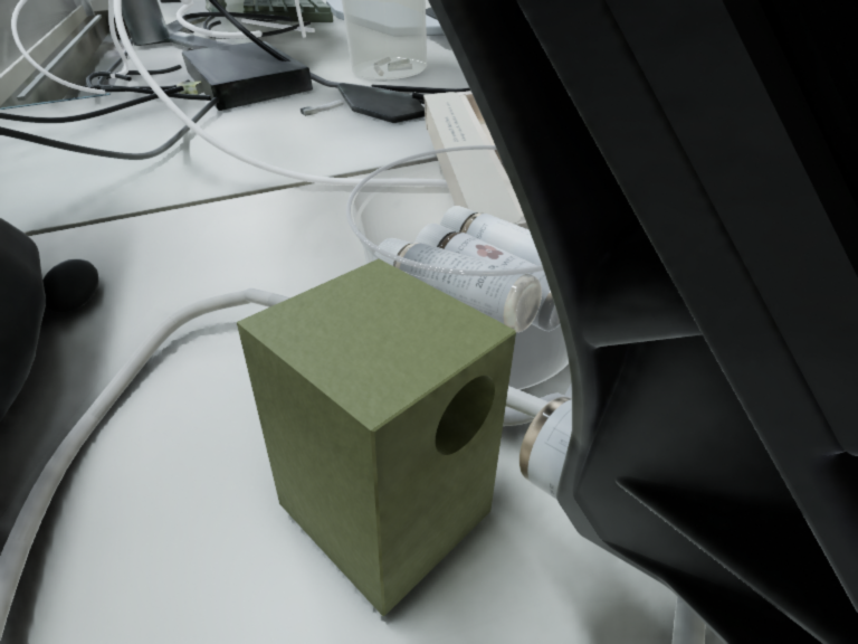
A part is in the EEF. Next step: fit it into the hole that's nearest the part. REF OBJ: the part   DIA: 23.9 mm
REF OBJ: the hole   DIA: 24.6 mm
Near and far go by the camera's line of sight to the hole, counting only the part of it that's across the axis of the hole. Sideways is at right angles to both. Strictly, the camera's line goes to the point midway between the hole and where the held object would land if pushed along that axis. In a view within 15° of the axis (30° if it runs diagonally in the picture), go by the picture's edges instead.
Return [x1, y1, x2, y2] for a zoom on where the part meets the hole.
[410, 300, 640, 530]
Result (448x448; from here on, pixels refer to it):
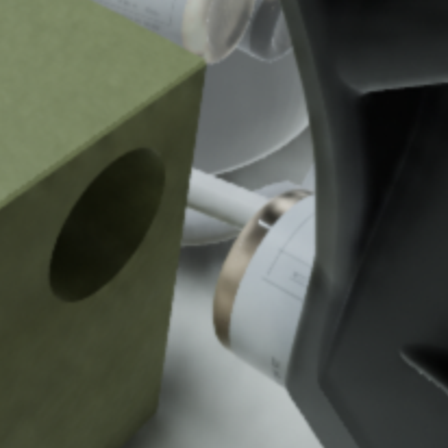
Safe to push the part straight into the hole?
Not yet. Swing the part's rear end 3.0° toward the bottom of the picture and 6.5° to the far side, pivoting on its leading end. Shift the part 0.007 m toward the bottom of the picture and 0.003 m to the near side. Then slide it straight in.
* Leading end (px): (261,265)
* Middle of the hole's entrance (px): (109,225)
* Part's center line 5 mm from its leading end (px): (293,283)
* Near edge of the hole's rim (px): (74,204)
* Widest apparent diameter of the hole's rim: 178 px
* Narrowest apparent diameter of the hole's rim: 76 px
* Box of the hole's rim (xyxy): [48, 147, 165, 302]
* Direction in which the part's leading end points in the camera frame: [-0.69, -0.33, 0.64]
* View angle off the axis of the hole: 64.7°
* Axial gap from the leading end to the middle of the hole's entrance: 0.020 m
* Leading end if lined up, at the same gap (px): (226,305)
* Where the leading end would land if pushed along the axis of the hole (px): (144,190)
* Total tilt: 7.1°
